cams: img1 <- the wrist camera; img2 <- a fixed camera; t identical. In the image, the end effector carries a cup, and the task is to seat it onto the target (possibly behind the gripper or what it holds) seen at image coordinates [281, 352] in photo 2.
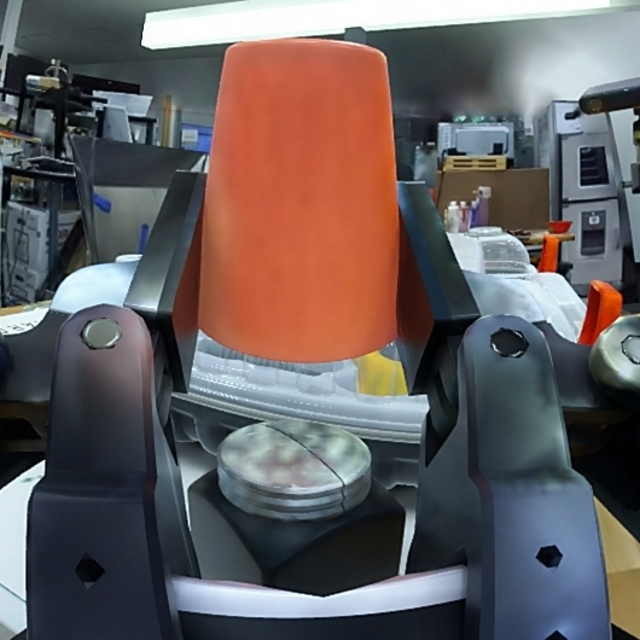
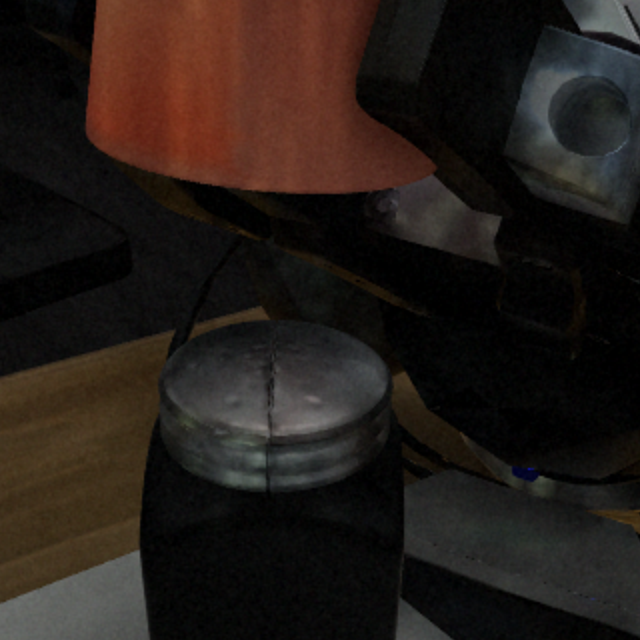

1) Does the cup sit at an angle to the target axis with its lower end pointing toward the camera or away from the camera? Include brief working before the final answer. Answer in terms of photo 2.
Lower end at (265,146)
10 mm back along its center line: (272,50)
If it were straight, that would be at (265,51)
The difference has a component of 2.5 px away from the camera
At about 2.61 px/mm, that's 2.5 / 2.61 = 1.0 mm
Its upper end leans asin(1.0 / 10) = 6° that way, so its lower end points toward the camera
Answer: Toward

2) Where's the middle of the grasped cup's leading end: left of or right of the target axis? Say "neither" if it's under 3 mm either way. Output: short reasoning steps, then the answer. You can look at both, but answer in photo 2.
Lower end at (265,146), target at (281,352)
Gap along the axis ≈ 27.6 mm
Pushed straight on, it lands at (263,364)
Its miss has a component of 18.1 px left
Scale that way ≈ 7.71 px/mm
Offset = 18.1 / 7.71 = 2.3 mm
Answer: neither

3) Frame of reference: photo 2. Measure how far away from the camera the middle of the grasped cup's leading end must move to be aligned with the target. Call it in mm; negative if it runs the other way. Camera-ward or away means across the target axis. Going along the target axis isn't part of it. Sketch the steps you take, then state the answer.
Photo 2: lower end at (265,146), target at (281,352)
Photo 1: lower end at (297,317), target at (294,443)
Let g be the gap along the axis, d the offset away from photo 2's camera, and s the offset to the right in photo 2
s ≈ -2.3 mm
In photo 2 it looks 22.9 mm out along the axis: 0.88 g + 0.47 d = 22.9
In photo 1 it looks 25.5 mm out along the axis: 0.85 g - 0.43 d - 0.31 s = 25.5
Solving: g = 27.6 mm, d = -3.0 mm
Answer: 3.0
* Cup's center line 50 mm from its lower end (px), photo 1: (305,62)
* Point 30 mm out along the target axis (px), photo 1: (297,311)
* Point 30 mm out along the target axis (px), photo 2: (286,115)
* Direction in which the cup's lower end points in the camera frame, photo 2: [-0.11, 0.82, 0.57]
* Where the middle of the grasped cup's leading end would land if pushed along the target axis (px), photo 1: (294,434)

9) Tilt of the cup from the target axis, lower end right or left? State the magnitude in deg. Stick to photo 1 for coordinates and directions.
0°

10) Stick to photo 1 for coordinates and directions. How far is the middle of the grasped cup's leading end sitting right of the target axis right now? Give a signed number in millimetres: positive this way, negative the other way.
0.0
